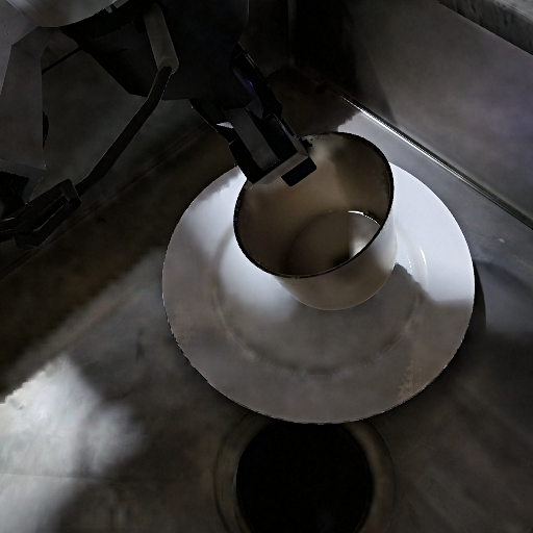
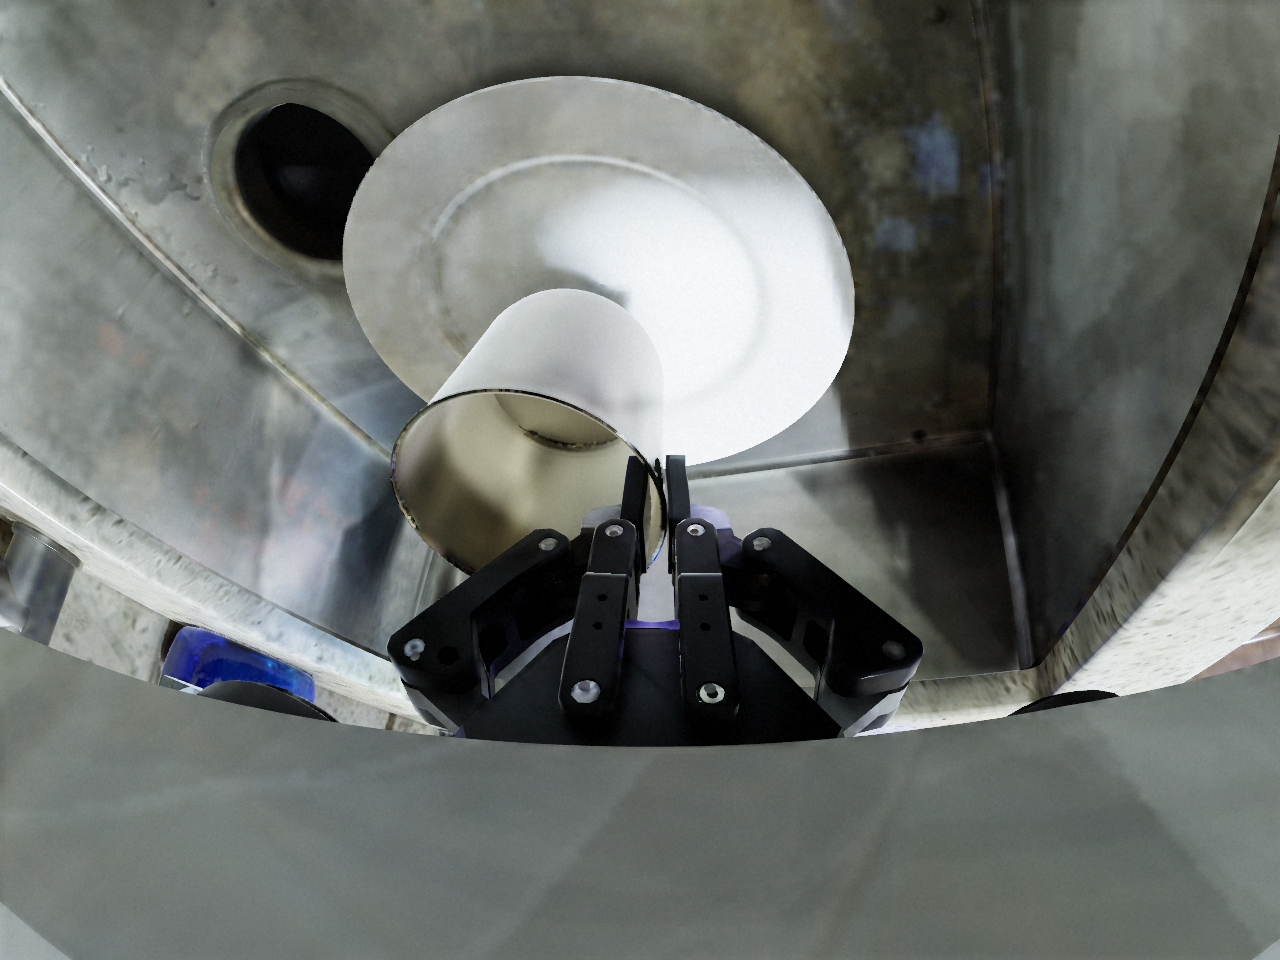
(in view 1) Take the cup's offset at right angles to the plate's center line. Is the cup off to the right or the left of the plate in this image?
The right
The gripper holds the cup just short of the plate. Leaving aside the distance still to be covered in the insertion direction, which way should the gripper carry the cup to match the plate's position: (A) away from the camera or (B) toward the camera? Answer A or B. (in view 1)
B
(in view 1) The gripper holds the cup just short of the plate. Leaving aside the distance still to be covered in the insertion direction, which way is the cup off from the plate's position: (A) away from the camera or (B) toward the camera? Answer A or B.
A
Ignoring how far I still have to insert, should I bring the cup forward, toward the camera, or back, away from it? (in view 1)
I should bring it forward.
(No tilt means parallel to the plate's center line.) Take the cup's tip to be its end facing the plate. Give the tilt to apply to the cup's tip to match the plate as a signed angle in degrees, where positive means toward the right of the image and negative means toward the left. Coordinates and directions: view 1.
-16°
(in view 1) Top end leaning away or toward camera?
toward
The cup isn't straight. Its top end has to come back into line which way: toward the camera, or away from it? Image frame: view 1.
away
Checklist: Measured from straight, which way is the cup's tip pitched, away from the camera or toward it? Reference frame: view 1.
The tip is pitched 4° away from the camera.
